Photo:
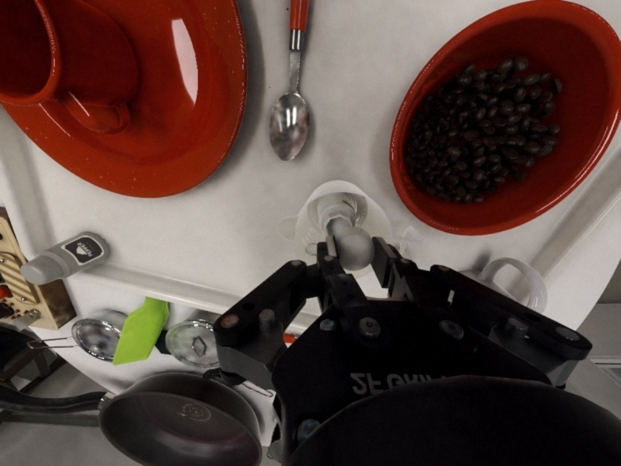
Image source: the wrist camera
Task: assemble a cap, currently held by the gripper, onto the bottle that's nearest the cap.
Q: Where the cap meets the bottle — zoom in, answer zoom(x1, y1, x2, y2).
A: zoom(270, 190, 370, 290)
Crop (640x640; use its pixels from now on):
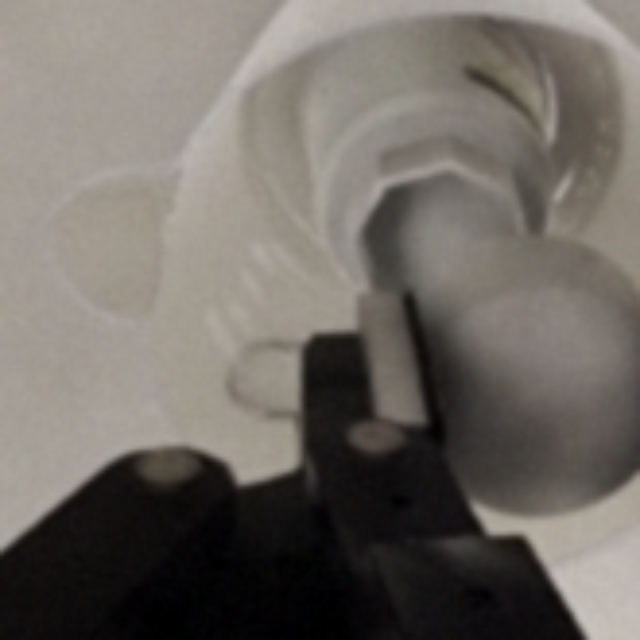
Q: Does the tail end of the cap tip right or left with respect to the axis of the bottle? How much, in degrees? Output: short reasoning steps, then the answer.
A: Leading end at (522, 359)
10 mm back along its center line: (536, 395)
If it were straight, that would be at (530, 399)
The difference has a component of 6.7 px right
At about 8.84 px/mm, that's 6.7 / 8.84 = 0.8 mm
Its tail end leans asin(0.8 / 10) = 5° that way, so its leading end points left
Answer: 5° right
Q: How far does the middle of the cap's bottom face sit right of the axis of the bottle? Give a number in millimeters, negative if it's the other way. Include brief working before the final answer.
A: Leading end at (522, 359), bottle at (438, 249)
Gap along the axis ≈ 27.5 mm
Pushed straight on, it lands at (503, 268)
Its miss has a component of 61.1 px right
Scale that way ≈ 7.26 px/mm
Offset = 61.1 / 7.26 = 8.4 mm
Answer: 8.4
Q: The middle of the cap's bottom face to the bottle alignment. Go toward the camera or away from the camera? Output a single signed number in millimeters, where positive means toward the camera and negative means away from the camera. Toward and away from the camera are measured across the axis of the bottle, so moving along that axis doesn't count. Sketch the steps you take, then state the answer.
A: Leading end at (522, 359), bottle at (438, 249)
Gap along the axis ≈ 27.5 mm
Pushed straight on, it lands at (503, 268)
Its miss has a component of 29.1 px away from the camera
Scale that way ≈ 6.58 px/mm
Offset = 29.1 / 6.58 = 4.4 mm
Answer: 4.4
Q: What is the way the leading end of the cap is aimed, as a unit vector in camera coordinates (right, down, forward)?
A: [0.01, -0.35, 0.94]
